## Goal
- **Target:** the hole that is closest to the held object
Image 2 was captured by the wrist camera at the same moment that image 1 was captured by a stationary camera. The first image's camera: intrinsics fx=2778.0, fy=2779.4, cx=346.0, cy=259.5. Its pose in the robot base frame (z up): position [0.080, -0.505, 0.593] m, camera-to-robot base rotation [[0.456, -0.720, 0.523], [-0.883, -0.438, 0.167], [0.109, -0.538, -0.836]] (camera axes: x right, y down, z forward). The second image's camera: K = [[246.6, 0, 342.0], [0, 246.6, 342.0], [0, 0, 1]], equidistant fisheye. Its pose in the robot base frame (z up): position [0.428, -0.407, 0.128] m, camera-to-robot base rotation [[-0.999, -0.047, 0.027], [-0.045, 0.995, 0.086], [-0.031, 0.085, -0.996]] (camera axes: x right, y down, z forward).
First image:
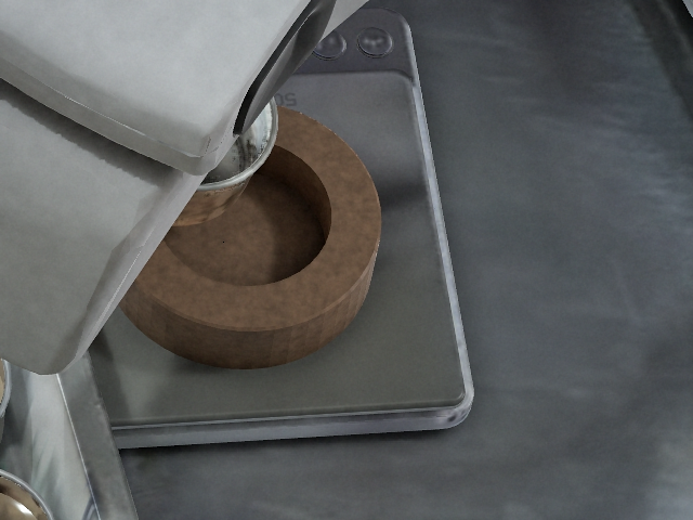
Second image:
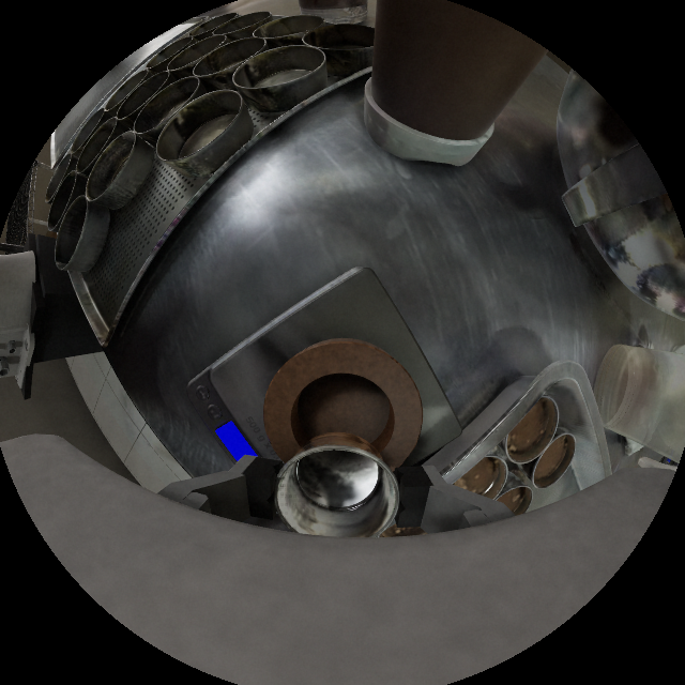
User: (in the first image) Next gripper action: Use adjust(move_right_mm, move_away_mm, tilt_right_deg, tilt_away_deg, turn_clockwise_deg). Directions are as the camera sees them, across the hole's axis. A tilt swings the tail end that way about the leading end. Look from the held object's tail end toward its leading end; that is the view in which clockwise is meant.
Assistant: adjust(19.3, -9.0, -9, 4, 0)
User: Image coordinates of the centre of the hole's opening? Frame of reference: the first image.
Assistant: (243,210)
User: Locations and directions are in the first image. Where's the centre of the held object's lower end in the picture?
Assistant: (169,157)
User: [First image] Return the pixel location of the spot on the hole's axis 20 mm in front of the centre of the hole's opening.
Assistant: (250,164)
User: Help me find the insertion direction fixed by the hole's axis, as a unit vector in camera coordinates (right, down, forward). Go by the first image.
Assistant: [-0.11, 0.54, 0.84]
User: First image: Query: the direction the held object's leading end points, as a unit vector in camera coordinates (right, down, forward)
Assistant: [-0.25, 0.45, 0.86]
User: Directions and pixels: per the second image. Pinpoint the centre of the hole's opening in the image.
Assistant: (342,424)
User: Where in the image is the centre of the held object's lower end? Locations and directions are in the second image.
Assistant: (338,474)
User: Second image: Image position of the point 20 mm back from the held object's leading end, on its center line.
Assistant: (336,497)
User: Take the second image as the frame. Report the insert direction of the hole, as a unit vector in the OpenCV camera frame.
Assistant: [0.03, -0.09, 1.00]
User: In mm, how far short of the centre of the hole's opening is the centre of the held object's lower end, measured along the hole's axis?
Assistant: 6 mm
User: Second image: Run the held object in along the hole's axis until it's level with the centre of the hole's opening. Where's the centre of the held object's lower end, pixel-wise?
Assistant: (338,466)
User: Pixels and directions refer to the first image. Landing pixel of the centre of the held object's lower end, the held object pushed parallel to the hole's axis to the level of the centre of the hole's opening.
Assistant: (168,171)
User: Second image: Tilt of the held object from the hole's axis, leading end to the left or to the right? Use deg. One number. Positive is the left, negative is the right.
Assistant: 0
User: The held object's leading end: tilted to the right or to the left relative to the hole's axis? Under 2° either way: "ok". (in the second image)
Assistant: ok
